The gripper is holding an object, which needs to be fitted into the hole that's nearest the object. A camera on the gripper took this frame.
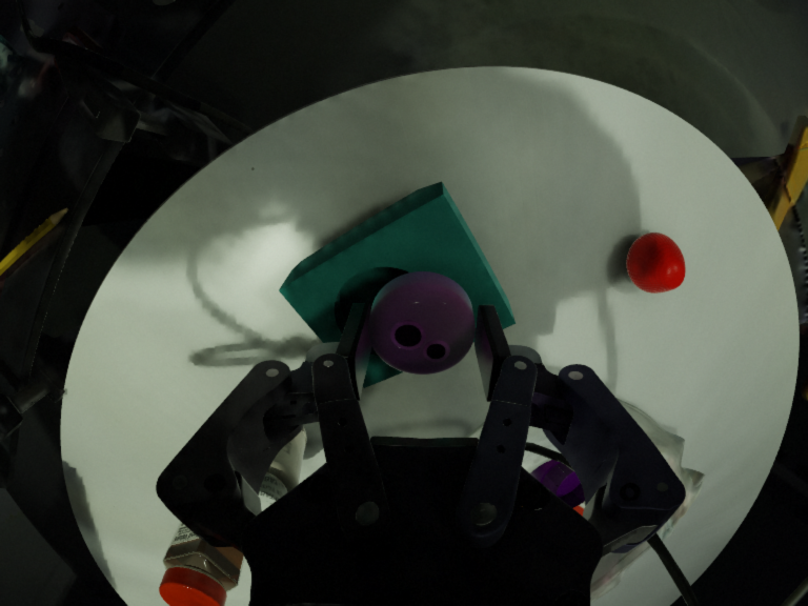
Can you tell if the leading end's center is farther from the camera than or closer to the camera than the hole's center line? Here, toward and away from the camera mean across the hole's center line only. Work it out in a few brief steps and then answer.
Leading end at x=421, y=316, hole at x=386, y=315
Gap along the axis ≈ 9.1 mm
Pushed straight in, it lands at x=422, y=305
Its miss has a component of 14.1 px closer to the camera
Scale that way ≈ 1.79 px/mm
Offset = 14.1 / 1.79 = 7.9 mm
Final answer: closer
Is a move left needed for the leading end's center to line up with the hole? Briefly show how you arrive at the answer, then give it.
Leading end at x=421, y=316, hole at x=386, y=315
Gap along the axis ≈ 9.1 mm
Pushed straight in, it lands at x=422, y=305
Its miss has a component of 34.5 px right
Scale that way ≈ 2.15 px/mm
Offset = 34.5 / 2.15 = 16.0 mm
Final answer: yes
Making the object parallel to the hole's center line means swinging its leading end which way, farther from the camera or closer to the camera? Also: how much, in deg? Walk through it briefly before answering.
If it were straight, the object would be seen about 34° from end-on
It's seen about 33° from end-on
Its rear end leans 34 - 33 = 1° closer to the camera, so its leading end points farther from the camera
Final answer: closer, 1°
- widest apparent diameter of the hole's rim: 106 px
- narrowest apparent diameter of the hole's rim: 89 px
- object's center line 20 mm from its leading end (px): x=421, y=344
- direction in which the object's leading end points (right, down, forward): [0.05, -0.52, 0.85]
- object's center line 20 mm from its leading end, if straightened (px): x=420, y=344
